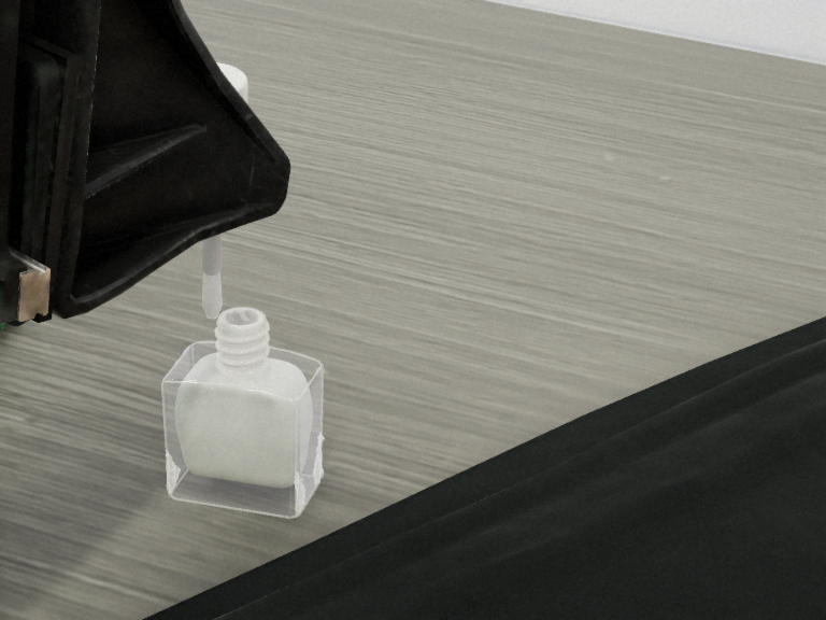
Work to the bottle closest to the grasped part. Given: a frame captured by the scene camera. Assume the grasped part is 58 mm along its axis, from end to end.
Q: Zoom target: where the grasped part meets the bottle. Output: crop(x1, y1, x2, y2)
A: crop(140, 190, 300, 350)
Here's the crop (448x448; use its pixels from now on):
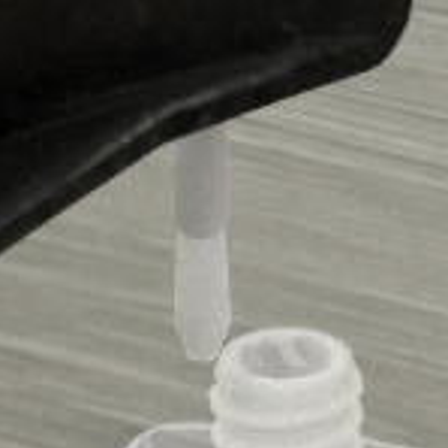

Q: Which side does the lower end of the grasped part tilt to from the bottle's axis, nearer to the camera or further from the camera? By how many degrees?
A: Further, 5 degrees

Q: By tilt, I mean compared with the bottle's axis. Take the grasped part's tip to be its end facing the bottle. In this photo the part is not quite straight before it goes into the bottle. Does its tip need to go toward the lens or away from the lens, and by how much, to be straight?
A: Toward the lens, 5°

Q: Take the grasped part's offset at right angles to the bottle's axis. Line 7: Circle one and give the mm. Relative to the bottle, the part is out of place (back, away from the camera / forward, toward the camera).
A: Forward, toward the camera, 1 mm

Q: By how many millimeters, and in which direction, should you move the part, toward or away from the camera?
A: 1 mm away from the camera

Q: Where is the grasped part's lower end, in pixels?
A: [202, 354]

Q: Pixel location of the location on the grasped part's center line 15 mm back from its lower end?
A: [200, 187]

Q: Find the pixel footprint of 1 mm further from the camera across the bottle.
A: 5.9

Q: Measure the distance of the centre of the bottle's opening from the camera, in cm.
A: 51.9 cm

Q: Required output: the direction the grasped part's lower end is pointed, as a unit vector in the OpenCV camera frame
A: [-0.03, 0.85, 0.52]

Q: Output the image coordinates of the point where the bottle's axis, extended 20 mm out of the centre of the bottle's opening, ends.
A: [280, 121]

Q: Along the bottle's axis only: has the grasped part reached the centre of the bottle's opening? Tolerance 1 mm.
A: Yes

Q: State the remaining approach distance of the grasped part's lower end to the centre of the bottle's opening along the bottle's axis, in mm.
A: 1 mm

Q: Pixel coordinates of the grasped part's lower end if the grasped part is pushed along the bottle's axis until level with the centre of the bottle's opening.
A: [203, 363]
